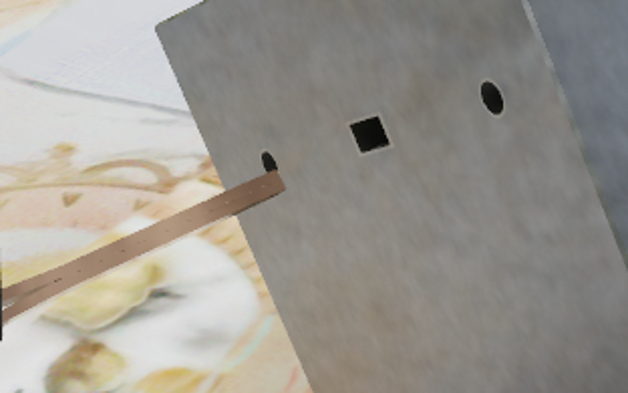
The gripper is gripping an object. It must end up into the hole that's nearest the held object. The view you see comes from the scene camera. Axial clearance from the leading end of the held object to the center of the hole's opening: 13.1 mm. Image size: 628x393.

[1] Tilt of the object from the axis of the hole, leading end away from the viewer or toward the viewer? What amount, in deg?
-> 1.0° toward
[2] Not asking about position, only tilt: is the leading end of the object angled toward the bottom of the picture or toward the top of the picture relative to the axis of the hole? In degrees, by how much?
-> 1.1° up
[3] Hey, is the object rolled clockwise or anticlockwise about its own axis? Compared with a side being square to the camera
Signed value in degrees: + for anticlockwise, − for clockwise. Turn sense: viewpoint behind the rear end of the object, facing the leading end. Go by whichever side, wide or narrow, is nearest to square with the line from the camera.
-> 4.2
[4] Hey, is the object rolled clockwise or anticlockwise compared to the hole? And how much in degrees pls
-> 8.1° anticlockwise
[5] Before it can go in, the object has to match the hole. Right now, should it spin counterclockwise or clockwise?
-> clockwise
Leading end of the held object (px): (276, 182)
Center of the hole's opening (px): (369, 135)
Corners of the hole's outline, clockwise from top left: (349, 124), (378, 115), (390, 145), (361, 153)
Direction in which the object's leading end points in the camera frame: [0.73, -0.43, 0.54]
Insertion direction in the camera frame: [0.72, -0.41, 0.56]
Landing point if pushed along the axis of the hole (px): (370, 141)
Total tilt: 1.5°
